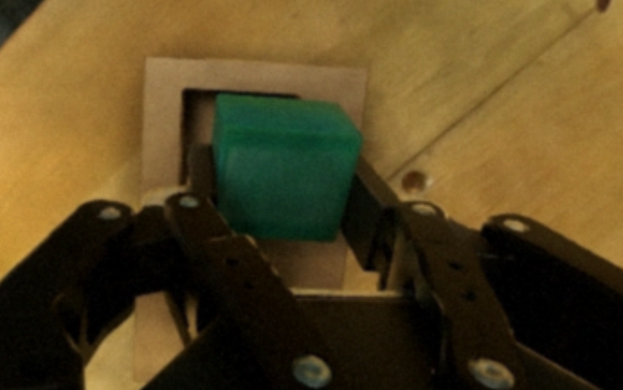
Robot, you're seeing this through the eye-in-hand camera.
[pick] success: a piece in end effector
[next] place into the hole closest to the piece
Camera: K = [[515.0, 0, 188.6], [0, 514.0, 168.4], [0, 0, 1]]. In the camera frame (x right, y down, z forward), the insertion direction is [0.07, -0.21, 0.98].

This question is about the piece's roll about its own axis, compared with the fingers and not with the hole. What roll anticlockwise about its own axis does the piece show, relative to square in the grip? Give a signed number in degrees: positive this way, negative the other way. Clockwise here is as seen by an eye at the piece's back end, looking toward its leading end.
-2

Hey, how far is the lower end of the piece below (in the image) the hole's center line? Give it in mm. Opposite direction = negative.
-1.1

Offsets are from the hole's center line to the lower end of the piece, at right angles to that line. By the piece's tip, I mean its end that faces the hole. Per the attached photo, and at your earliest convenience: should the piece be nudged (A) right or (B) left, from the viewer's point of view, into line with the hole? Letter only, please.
B

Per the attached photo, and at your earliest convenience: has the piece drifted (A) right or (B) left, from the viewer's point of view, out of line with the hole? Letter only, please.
A

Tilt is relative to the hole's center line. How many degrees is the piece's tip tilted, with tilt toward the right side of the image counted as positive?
-5°

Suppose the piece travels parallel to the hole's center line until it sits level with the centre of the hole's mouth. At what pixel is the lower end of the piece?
(266, 143)

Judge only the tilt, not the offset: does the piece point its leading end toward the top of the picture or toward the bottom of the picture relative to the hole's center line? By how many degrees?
up, 16°

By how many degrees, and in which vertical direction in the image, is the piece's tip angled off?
16° up

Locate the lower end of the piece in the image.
(269, 148)

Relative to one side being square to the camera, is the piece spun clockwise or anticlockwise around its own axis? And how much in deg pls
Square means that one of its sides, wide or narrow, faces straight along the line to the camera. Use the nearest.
clockwise, 27°

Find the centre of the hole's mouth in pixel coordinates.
(237, 146)

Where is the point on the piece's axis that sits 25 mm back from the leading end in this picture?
(283, 186)

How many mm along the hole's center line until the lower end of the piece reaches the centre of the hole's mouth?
Unclear from nearly end-on: probably 0 to 17 mm. A look from the side would help.

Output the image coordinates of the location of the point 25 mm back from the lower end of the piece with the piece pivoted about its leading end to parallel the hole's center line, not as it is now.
(276, 163)

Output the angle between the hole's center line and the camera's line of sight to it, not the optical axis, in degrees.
10°

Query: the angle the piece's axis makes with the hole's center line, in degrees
17°
